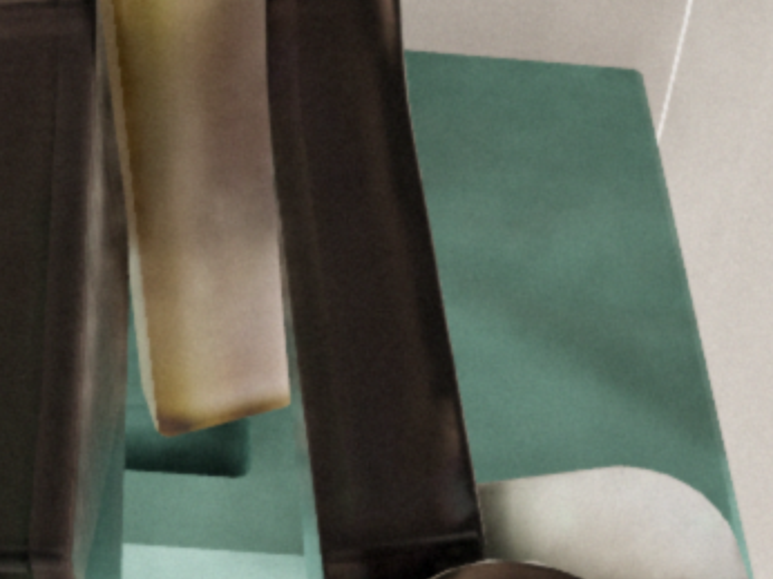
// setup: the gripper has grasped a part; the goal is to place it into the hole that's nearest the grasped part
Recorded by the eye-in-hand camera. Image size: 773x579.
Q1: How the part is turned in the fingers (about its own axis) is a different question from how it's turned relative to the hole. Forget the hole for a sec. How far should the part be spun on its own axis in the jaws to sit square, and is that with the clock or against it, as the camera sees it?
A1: 14.7 degrees with the clock

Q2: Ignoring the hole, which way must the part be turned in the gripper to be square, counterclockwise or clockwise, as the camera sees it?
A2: It must be turned clockwise in the gripper.
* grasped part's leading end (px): [218, 394]
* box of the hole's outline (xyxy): [89, 402, 251, 478]
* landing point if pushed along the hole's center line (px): [209, 472]
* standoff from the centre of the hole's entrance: 7 mm

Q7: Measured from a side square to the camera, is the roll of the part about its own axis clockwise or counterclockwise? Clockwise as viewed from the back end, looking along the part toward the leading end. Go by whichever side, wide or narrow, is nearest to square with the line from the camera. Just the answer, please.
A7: counterclockwise

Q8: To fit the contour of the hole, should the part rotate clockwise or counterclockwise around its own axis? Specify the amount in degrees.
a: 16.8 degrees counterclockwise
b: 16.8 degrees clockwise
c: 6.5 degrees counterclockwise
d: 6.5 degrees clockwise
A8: b

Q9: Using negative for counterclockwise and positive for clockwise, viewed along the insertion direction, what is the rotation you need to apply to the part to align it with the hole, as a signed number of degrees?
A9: +16.8°
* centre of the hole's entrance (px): [172, 439]

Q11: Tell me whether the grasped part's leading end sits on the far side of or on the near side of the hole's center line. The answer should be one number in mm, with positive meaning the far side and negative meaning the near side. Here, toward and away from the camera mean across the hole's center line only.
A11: -3

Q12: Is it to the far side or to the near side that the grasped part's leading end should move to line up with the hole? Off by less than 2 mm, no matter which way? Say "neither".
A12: far side

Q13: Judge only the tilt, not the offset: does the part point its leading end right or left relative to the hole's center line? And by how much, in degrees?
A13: 6.4 degrees right

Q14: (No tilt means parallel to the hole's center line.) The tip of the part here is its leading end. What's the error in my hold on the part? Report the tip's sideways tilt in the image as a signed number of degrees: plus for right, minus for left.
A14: 6.4°
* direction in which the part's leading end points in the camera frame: [0.02, 0.64, 0.77]

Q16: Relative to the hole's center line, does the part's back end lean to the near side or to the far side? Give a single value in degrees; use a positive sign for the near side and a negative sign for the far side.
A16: 14.4

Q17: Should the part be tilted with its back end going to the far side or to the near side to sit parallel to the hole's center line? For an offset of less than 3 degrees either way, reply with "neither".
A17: far side
